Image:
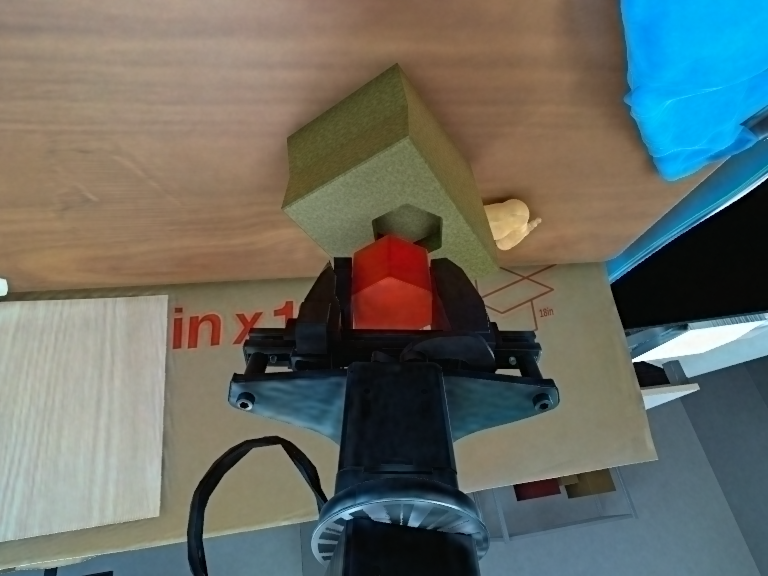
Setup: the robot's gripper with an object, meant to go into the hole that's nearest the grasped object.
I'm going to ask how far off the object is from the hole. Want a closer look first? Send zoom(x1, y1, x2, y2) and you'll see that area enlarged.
zoom(280, 180, 480, 380)
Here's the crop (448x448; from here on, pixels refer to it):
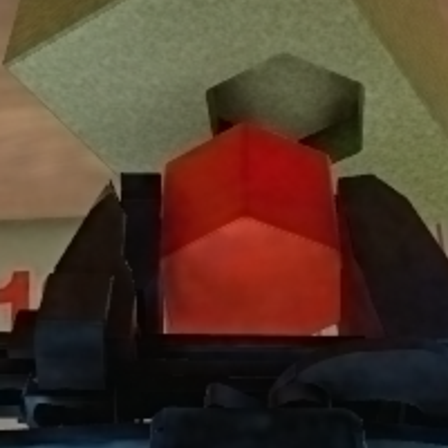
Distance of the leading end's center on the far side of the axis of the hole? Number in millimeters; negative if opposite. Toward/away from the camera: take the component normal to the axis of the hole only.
0
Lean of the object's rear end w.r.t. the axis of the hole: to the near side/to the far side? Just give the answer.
near side
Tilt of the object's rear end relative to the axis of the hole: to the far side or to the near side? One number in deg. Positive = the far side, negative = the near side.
-6
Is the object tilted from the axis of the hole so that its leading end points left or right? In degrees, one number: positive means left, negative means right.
1
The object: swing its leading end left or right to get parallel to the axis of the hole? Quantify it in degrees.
right, 1°
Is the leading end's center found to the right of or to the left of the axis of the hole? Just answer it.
left
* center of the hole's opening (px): (285, 121)
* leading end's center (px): (249, 194)
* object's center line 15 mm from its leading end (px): (250, 247)
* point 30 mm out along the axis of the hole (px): (287, 230)
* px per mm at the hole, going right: 4.9
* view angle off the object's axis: 40°
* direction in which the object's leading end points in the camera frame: [0.00, -0.68, 0.74]
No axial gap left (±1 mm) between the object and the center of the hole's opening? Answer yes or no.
no
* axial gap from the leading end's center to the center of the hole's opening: 21 mm
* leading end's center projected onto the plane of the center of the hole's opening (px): (250, 122)
